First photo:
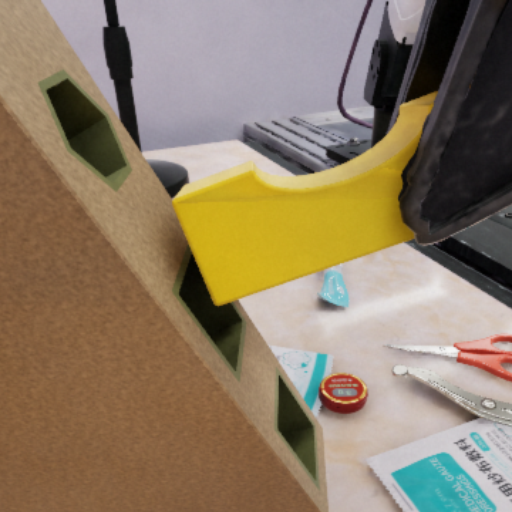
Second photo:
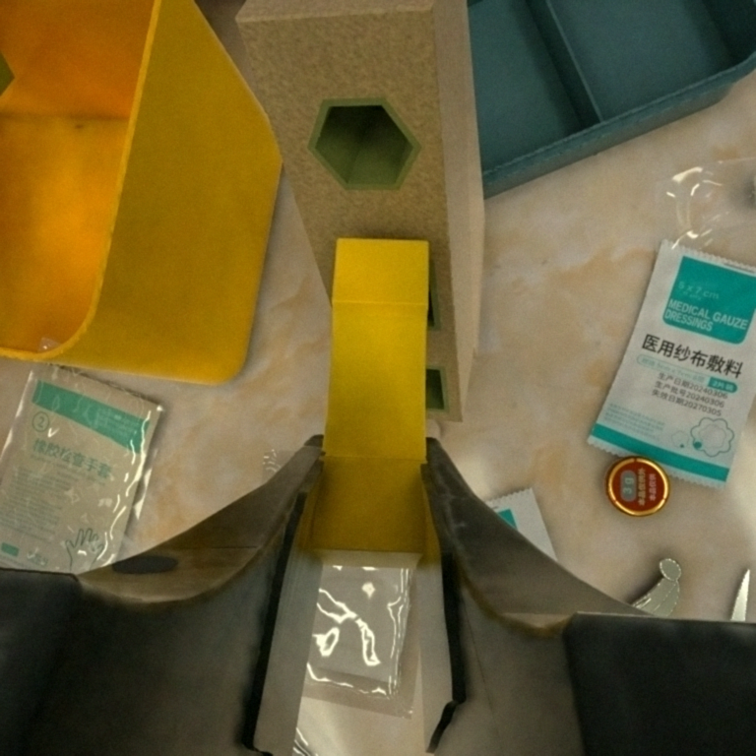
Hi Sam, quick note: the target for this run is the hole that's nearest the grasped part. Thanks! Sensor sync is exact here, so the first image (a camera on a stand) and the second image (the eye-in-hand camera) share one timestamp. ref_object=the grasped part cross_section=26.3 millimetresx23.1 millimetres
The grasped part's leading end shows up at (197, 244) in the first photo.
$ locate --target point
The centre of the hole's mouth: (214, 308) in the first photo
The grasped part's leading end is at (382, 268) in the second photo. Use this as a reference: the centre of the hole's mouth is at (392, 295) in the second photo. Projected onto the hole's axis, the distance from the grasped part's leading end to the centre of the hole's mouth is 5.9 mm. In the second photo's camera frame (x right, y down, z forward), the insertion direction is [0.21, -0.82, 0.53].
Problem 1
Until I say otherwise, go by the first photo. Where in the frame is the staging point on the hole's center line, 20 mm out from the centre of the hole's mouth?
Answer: (281, 279)

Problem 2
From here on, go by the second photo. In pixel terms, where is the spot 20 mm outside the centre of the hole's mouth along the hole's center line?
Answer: (378, 348)

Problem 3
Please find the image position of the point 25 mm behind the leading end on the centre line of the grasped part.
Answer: (378, 350)

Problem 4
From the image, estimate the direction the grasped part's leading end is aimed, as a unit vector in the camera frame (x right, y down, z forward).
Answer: [0.04, -0.91, 0.42]

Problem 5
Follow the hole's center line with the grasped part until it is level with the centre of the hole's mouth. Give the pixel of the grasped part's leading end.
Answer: (386, 252)

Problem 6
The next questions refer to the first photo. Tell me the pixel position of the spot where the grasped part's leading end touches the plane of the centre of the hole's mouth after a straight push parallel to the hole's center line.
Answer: (177, 254)

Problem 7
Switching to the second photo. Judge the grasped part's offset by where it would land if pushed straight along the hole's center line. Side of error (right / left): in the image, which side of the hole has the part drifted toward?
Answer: Left

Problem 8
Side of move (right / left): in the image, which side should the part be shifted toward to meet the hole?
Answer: Right

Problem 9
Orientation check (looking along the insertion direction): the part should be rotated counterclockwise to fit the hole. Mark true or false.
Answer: True

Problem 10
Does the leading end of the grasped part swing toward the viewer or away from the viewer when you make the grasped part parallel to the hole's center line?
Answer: away

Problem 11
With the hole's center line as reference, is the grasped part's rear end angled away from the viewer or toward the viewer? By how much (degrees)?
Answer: 6° away

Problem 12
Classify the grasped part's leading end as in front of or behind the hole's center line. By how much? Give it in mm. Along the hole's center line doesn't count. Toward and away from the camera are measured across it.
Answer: 17.1 mm in front

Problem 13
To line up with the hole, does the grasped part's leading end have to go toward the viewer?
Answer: no

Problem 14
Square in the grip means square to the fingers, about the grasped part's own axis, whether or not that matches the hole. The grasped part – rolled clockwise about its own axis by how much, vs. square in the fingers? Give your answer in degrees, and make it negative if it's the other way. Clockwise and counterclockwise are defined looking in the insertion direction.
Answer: 0

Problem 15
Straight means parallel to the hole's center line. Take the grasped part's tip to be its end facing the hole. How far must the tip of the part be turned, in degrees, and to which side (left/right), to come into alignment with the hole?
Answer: 11 degrees, right

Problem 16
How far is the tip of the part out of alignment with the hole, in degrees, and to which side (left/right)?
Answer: 11 degrees, left
